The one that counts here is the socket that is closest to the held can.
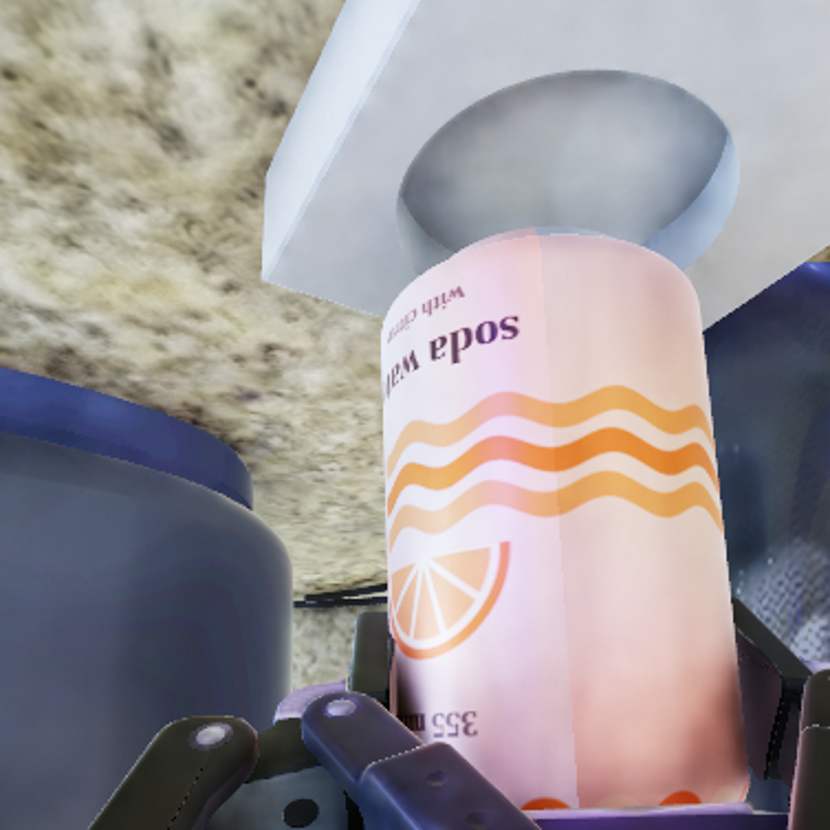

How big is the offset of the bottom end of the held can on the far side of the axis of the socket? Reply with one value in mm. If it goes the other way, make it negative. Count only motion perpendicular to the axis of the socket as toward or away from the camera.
5.3
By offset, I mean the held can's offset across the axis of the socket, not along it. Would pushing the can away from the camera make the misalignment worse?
Yes
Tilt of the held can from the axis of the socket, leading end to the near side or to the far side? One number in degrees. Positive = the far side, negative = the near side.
-7
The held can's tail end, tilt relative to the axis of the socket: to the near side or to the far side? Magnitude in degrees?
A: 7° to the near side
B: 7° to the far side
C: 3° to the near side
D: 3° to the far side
B
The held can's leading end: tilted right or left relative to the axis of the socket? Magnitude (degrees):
0°
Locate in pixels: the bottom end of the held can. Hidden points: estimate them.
(533, 290)
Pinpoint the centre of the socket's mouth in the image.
(562, 219)
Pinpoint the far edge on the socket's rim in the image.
(567, 318)
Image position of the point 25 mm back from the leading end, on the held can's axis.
(541, 399)
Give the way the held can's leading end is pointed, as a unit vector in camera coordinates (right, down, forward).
[-0.04, -0.98, 0.18]
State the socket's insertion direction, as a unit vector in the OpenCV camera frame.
[-0.03, -0.96, 0.30]
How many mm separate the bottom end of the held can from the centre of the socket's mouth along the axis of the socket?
12.6 mm
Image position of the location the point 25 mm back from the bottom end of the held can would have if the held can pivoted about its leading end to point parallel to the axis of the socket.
(541, 393)
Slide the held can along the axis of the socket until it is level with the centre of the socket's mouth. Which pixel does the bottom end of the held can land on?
(530, 241)
